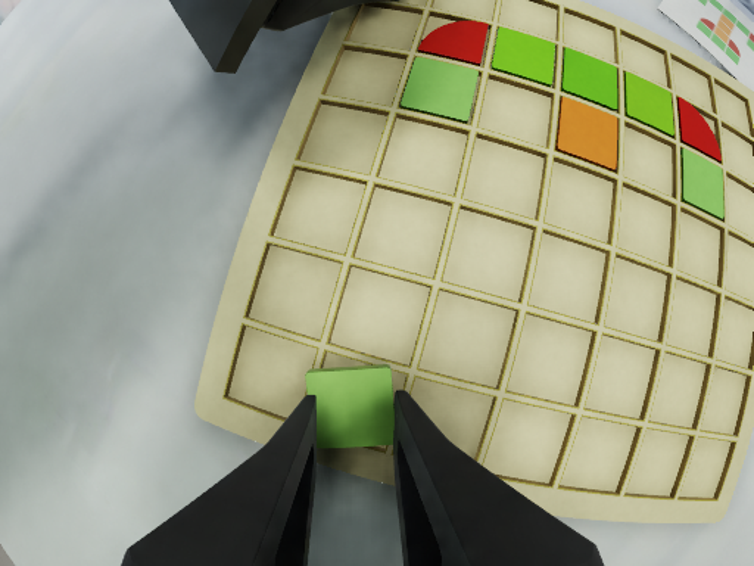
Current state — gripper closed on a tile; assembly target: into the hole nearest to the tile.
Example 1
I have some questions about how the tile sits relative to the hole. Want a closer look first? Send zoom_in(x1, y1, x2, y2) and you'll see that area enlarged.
zoom_in(220, 280, 430, 490)
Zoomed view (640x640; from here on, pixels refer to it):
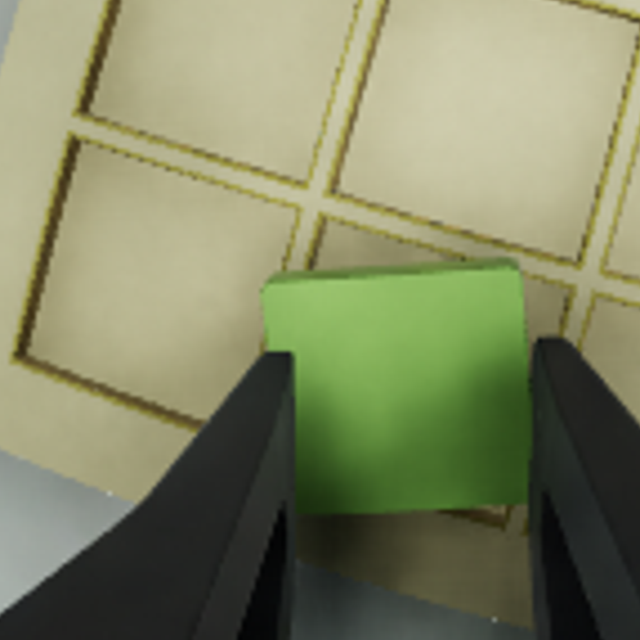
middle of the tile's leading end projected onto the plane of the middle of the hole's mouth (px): (409, 376)
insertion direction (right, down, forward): [0.06, 0.13, 0.99]
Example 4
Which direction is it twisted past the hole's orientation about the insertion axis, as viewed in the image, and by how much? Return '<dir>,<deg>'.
counterclockwise,20
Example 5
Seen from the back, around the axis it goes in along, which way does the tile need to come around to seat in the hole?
Clockwise
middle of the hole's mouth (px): (411, 373)
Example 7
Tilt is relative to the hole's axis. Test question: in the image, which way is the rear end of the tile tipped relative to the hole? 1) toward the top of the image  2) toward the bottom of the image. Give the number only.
2
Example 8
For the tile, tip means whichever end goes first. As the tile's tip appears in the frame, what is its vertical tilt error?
Tip tilted up
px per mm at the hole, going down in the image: 9.5
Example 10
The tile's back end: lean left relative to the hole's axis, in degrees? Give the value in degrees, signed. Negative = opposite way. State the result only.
-3
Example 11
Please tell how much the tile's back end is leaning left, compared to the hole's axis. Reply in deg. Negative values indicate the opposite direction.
-3
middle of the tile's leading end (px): (404, 383)
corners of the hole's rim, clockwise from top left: (321, 217), (571, 289), (502, 524), (258, 449)
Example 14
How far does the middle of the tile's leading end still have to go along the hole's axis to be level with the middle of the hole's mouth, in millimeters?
Hard to tell when looking along the axis: roughly 1 to 15 mm. A side view would settle it.
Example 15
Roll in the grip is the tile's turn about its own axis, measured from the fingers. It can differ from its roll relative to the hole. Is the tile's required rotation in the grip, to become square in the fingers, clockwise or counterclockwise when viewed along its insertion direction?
Clockwise
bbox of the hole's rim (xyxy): [258, 217, 571, 524]
